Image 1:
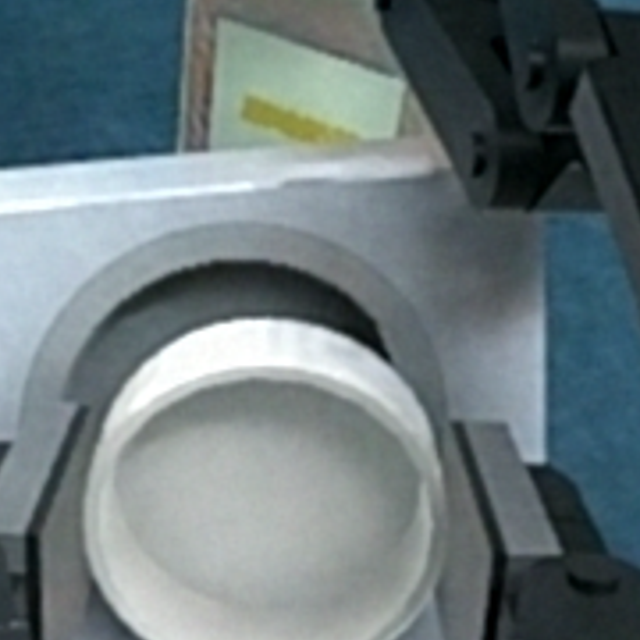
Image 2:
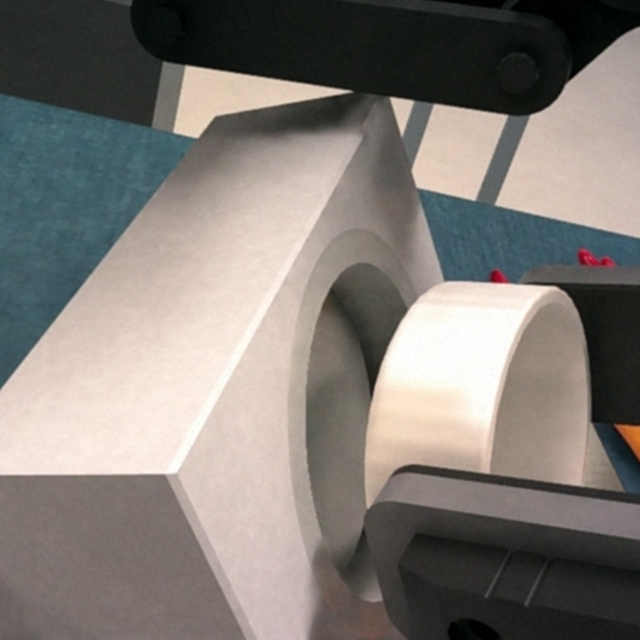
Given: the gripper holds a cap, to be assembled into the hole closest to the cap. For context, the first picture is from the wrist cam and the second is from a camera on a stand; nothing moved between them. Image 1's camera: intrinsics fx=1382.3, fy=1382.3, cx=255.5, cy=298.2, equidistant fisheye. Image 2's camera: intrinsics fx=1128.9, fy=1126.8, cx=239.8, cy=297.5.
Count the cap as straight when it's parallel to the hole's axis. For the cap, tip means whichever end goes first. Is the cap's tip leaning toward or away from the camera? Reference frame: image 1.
It's leaning toward the camera.
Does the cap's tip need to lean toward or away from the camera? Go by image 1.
It needs to lean away from the camera.
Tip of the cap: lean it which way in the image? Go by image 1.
Left
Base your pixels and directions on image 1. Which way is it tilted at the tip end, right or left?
right
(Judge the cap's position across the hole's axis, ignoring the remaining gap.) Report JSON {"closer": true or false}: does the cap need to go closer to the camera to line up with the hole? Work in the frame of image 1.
{"closer": true}
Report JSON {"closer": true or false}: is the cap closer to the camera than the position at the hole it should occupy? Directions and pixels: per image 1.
{"closer": false}
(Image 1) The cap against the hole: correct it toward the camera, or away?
toward the camera
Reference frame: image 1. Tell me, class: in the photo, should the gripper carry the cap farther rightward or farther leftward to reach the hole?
It should carry it farther leftward.
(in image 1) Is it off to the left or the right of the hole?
right
